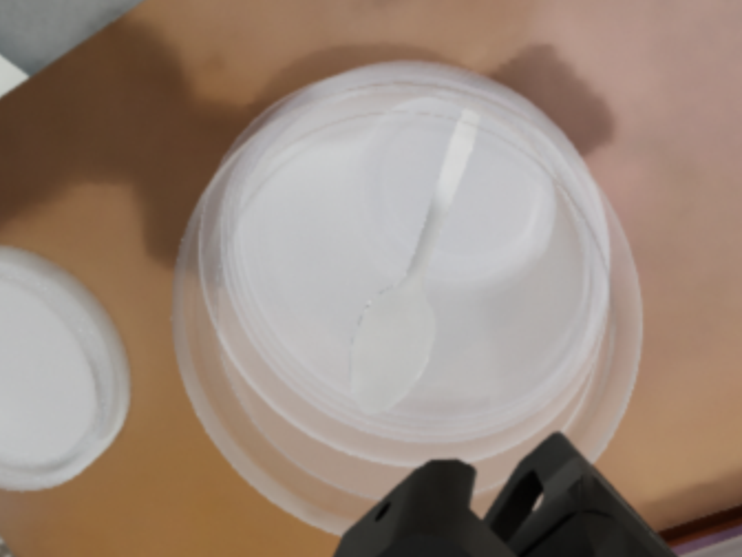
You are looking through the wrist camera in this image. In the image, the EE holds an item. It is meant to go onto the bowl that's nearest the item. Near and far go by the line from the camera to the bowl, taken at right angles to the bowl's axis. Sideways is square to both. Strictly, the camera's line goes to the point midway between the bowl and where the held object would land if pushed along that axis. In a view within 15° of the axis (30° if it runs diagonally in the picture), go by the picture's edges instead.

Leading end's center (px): [406, 312]
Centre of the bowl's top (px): [392, 283]
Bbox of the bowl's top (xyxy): [196, 73, 607, 470]
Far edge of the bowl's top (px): [301, 433]
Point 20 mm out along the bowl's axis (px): [367, 321]
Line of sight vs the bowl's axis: 32°
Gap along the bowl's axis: 10 mm
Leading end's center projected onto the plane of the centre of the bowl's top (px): [417, 294]
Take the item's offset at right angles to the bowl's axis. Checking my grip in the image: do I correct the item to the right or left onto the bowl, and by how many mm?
Left, 7 mm
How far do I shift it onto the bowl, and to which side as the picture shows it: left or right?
7 mm to the left
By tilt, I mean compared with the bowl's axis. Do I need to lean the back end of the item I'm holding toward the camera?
No.
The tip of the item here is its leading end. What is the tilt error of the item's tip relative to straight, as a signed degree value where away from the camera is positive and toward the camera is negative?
+9°
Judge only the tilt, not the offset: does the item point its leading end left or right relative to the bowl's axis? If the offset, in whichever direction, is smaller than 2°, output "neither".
neither
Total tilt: 9°
